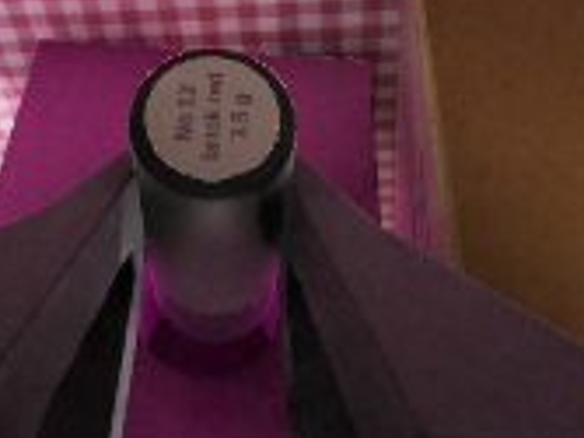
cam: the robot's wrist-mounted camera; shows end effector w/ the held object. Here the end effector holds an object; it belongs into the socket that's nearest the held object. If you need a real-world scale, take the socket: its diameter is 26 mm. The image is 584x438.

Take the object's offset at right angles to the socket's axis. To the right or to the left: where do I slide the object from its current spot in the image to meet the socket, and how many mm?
To the left, 1.6 mm

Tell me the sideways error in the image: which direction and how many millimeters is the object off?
Right, 1.6 mm

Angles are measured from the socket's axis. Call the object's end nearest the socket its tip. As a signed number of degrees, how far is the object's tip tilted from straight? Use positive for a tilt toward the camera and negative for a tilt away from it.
-6°

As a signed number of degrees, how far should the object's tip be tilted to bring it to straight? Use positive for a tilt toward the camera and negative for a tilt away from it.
+6°

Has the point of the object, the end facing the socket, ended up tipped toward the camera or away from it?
Away from it
